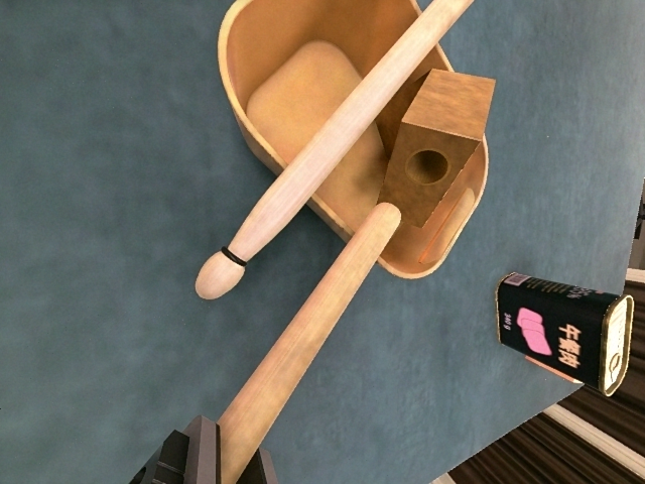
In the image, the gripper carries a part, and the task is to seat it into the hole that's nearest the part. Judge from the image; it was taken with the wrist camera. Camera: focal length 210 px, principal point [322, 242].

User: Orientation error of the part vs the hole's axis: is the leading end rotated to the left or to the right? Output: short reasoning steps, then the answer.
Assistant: Leading end at [389, 211]
50 mm back along its center line: [339, 285]
If it were straight, that would be at [351, 292]
The difference has a component of 14.4 px to the left
At about 2.36 px/mm, that's 14.4 / 2.36 = 6.1 mm
Its back end leans asin(6.1 / 50) = 7° that way, so its leading end points to the right
Answer: Right
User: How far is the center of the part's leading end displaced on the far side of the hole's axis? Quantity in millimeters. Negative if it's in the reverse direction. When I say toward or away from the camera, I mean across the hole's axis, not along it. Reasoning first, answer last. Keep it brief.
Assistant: Leading end at [389, 211], hole at [426, 168]
Gap along the axis ≈ 13.0 mm
Pushed straight in, it lands at [396, 195]
Its miss has a component of 34.5 px further from the camera
Scale that way ≈ 1.62 px/mm
Offset = 34.5 / 1.62 = 21.3 mm
Answer: 21.3
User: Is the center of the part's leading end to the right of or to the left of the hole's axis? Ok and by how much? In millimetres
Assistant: Left, 8.0 mm
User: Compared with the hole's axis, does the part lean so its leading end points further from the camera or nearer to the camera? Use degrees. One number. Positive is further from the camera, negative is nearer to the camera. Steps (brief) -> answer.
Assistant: If it were straight, the part would be seen about 48° from end-on
It's seen about 48° from end-on
Its back end leans 48 - 48 = 0°
Answer: 0
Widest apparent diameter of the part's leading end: 26 px
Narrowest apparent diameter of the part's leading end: 18 px
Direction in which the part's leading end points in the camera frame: [0.57, -0.70, 0.42]
